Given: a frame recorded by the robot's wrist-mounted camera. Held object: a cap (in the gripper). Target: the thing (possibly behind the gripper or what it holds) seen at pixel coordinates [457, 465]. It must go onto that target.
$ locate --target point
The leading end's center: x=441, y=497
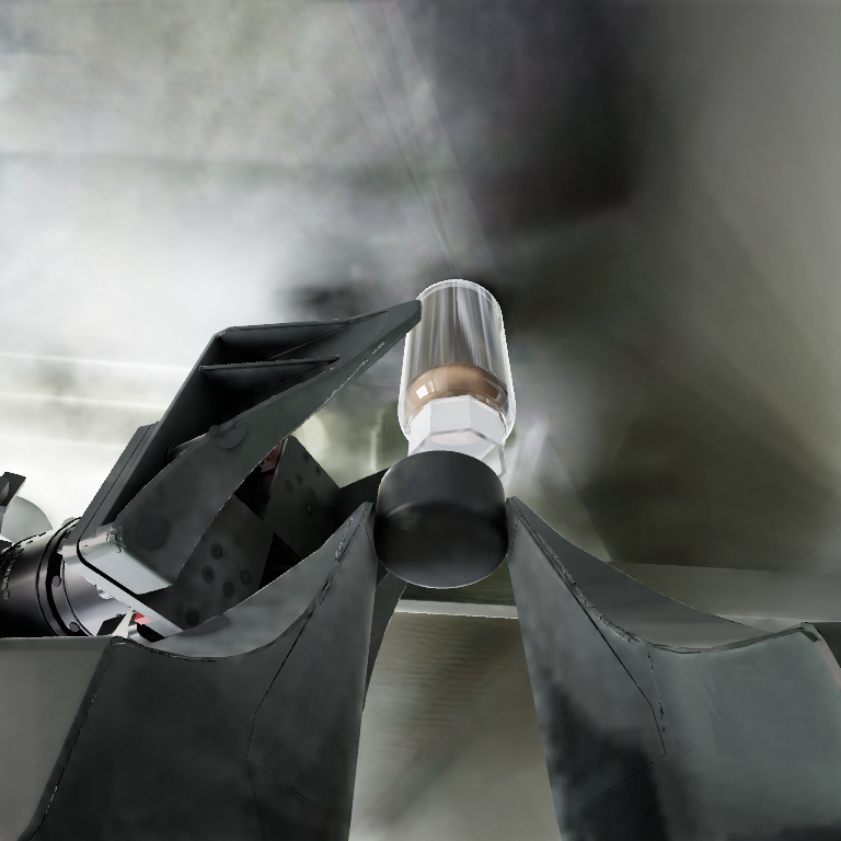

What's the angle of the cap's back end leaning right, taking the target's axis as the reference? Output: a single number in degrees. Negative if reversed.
0
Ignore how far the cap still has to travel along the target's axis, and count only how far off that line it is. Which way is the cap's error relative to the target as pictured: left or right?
Left
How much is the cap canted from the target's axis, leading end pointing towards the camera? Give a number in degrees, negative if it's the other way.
-3
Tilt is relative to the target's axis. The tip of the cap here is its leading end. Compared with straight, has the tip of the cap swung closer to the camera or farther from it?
farther
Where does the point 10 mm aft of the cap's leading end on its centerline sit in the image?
x=440, y=523
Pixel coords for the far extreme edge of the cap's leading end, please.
x=441, y=538
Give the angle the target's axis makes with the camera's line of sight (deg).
46
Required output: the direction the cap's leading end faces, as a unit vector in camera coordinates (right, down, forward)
[0.05, -0.61, 0.79]
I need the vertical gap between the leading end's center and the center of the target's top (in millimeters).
13.4
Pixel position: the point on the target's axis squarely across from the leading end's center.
x=458, y=498
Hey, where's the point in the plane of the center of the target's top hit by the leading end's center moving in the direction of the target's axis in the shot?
x=441, y=464
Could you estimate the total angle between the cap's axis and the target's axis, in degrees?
3
